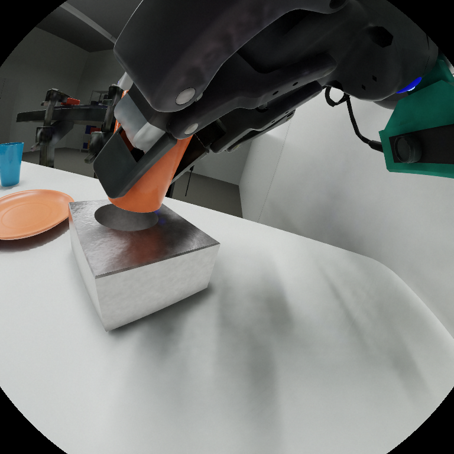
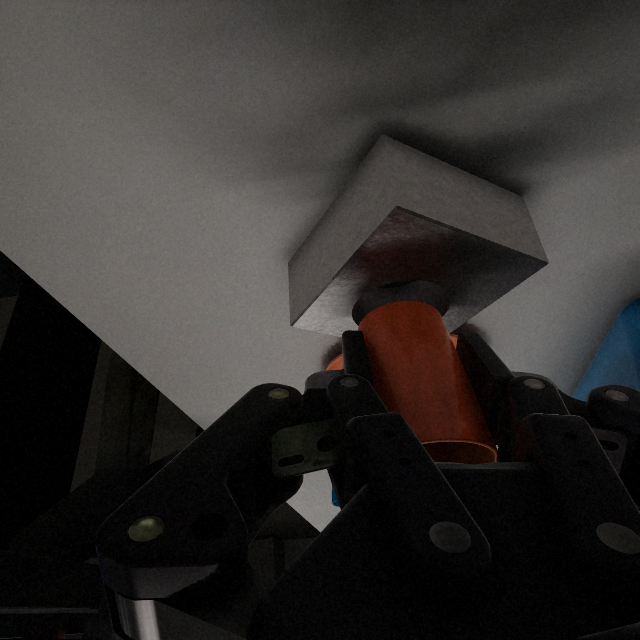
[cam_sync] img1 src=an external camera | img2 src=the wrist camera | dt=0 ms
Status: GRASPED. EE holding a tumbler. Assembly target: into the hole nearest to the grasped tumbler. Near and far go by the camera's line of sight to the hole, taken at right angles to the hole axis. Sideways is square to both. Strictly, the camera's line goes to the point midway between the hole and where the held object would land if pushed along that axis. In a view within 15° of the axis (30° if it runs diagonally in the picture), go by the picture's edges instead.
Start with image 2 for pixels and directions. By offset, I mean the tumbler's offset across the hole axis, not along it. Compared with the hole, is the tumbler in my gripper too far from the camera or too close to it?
It's too close to the camera.

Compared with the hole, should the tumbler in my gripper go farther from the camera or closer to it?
It should go farther from the camera.

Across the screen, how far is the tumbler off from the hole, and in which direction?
1.7 mm to the left

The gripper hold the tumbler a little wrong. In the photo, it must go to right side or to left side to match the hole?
Right side

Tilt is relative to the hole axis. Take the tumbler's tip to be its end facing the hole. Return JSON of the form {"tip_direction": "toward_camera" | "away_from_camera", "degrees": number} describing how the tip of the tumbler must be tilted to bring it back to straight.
{"tip_direction": "toward_camera", "degrees": 5.7}
